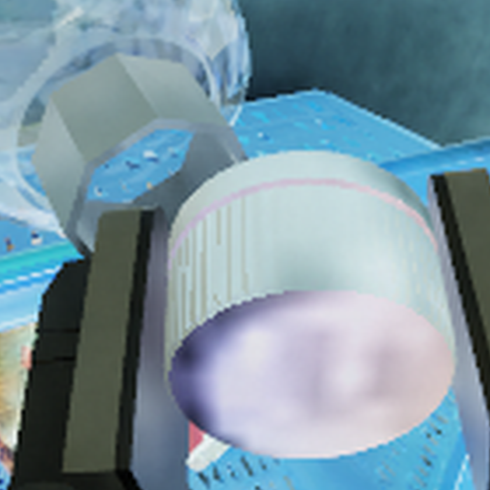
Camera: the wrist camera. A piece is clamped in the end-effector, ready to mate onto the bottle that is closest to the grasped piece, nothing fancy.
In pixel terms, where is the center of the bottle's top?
(164, 205)

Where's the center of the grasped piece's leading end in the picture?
(302, 252)

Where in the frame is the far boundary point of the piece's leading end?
(345, 330)

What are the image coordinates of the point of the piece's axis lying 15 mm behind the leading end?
(309, 350)

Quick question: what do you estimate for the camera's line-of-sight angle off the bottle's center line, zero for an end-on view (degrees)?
42.8

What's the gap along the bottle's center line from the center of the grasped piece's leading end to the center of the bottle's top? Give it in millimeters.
16.0 mm

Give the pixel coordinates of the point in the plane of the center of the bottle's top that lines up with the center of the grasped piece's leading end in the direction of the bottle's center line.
(246, 178)

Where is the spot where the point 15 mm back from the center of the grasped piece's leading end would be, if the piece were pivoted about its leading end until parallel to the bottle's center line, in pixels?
(366, 334)

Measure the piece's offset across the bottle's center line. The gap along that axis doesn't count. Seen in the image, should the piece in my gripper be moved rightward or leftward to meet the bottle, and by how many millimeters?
Leftward, 10.9 mm

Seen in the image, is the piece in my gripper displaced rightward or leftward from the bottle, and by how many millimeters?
Rightward, 10.9 mm

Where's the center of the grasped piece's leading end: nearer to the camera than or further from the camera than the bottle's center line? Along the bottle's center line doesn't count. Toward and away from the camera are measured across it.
Further

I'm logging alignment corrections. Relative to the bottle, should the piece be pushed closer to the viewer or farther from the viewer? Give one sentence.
It should be pushed closer to the viewer.

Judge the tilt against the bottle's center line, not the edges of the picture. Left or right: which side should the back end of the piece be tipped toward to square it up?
Right

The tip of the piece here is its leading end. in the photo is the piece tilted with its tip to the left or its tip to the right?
right
